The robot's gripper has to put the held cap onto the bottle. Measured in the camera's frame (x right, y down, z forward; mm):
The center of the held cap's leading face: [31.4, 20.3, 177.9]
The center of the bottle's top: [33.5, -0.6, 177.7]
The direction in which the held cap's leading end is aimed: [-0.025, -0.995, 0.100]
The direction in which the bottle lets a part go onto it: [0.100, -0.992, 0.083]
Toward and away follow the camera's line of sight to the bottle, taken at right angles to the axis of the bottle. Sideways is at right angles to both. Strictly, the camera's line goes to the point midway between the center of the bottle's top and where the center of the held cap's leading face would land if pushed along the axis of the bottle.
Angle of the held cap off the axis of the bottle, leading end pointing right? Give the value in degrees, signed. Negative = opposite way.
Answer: -7
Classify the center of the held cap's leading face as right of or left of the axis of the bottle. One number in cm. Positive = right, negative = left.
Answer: -0.04
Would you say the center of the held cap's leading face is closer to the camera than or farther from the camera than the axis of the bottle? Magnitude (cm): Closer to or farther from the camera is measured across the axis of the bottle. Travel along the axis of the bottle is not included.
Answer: Farther, 0.19 cm
